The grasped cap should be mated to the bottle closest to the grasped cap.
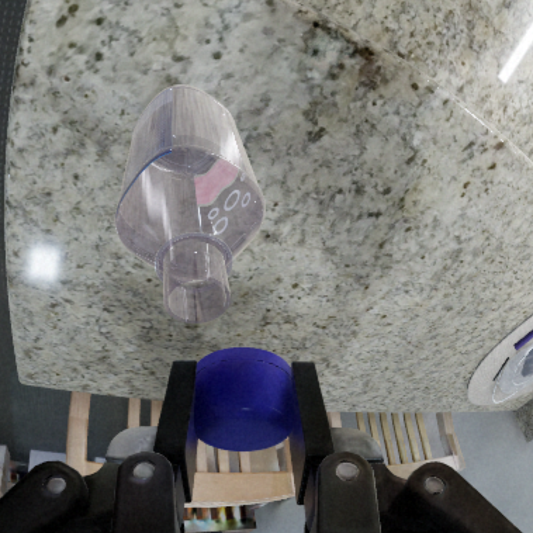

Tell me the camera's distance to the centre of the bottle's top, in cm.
14.5 cm

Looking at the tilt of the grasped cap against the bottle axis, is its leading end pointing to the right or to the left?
Right

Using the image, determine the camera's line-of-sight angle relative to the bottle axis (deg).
46°

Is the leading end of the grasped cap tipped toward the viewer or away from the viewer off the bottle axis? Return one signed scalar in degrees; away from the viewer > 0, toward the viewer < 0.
+1

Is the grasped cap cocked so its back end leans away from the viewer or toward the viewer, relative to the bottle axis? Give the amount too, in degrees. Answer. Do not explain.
Toward, 1°

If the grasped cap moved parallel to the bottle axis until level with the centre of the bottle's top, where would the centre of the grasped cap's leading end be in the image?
[227, 288]

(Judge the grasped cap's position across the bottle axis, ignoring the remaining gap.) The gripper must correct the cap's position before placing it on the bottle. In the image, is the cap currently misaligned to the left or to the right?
To the right

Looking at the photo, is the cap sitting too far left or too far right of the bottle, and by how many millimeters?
Too far right, 12 mm

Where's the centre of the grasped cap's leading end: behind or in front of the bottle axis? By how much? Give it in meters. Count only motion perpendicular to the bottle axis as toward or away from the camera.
In front, 0.005 m

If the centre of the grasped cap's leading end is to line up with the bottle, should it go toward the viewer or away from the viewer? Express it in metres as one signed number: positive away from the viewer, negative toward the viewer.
+0.005

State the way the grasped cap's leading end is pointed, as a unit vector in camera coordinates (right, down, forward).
[0.00, -0.76, 0.65]

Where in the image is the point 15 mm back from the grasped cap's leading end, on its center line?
[242, 420]

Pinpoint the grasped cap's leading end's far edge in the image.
[244, 400]
